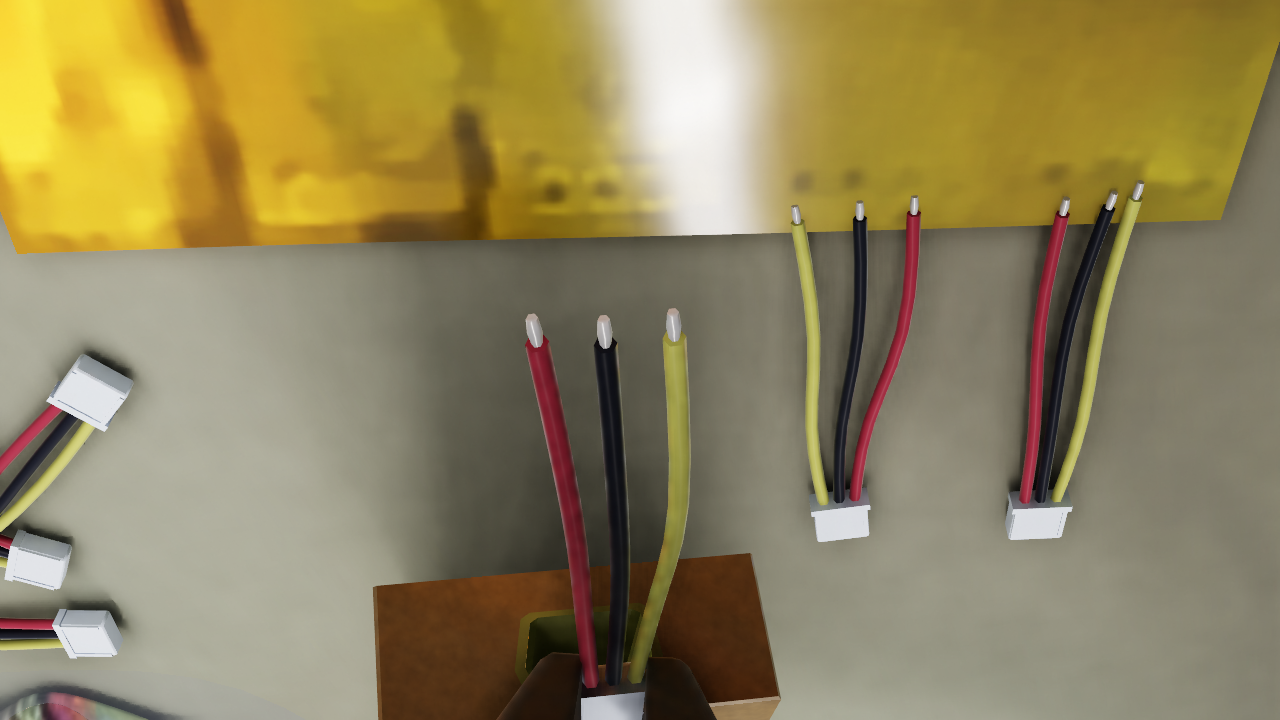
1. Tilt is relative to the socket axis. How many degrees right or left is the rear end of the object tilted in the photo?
4° left.
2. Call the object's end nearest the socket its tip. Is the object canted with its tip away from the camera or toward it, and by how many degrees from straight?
Tip toward the camera, 4°
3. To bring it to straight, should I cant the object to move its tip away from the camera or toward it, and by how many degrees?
Tip away from the camera, 4°
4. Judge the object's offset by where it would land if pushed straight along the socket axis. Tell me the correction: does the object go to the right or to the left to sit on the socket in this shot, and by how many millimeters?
To the left, 3 millimeters
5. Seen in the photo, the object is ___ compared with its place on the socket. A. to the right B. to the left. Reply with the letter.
A
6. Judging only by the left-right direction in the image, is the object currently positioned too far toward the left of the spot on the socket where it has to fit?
No
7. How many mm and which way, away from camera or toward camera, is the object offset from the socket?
5 mm toward the camera.
